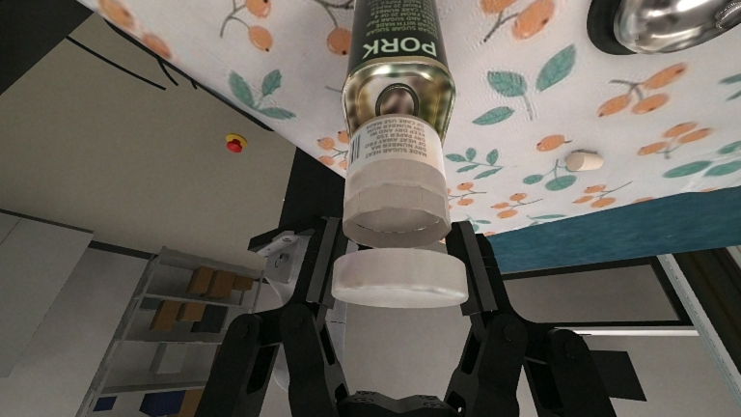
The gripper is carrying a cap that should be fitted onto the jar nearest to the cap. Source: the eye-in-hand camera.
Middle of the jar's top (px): (395, 231)
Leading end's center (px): (397, 268)
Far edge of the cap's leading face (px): (397, 282)
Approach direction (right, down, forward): [0.03, -0.88, 0.48]
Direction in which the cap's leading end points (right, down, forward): [0.04, -0.88, 0.47]
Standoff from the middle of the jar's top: 15.7 mm
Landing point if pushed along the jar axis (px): (397, 234)
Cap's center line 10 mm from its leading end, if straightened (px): (398, 292)
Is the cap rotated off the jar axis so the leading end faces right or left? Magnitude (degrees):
1° right
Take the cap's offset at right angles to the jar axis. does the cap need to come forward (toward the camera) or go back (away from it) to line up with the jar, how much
forward, 3.4 mm
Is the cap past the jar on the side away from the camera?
Yes
